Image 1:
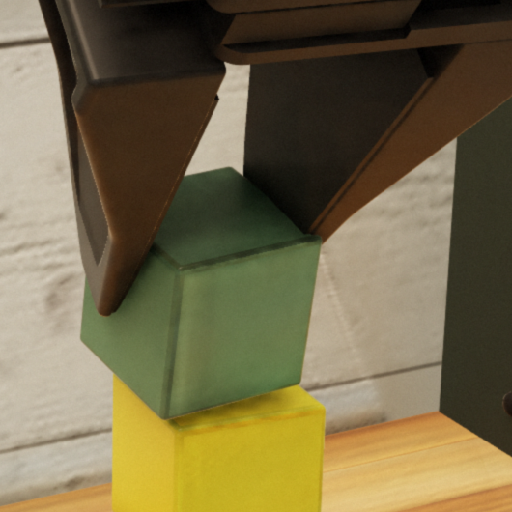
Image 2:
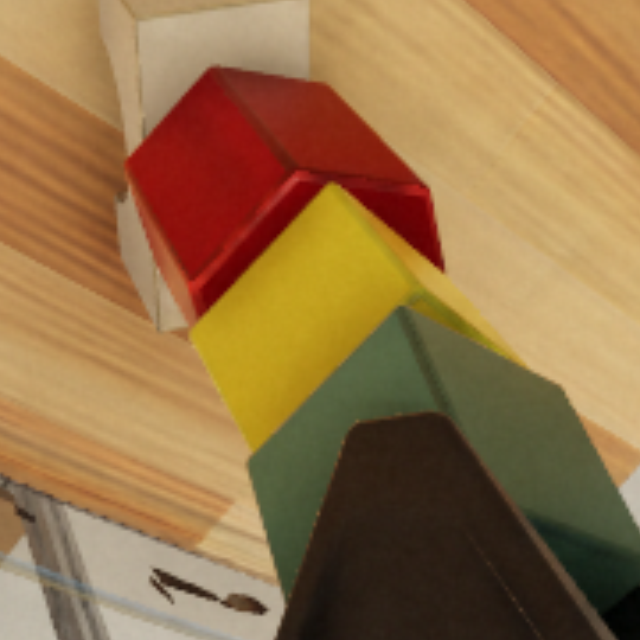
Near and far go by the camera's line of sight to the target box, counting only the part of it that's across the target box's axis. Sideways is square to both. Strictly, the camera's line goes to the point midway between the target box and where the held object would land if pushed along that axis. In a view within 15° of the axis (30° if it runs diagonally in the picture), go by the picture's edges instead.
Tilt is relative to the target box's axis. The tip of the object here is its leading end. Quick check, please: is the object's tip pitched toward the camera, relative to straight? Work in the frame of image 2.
Yes
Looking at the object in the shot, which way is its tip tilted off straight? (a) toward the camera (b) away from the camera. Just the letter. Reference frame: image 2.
a
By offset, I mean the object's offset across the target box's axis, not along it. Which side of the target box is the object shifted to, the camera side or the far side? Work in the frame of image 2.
The camera side, 5 mm.
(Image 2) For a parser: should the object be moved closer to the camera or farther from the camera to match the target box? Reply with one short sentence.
It should be moved farther from the camera.
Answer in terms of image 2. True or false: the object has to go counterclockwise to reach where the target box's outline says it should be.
False.
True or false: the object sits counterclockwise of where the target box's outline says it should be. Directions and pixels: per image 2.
True.
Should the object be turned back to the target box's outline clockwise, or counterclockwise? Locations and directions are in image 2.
clockwise
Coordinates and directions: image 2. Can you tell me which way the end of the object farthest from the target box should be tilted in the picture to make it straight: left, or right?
Right
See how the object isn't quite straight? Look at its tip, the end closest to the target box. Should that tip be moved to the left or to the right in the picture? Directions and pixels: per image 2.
Left
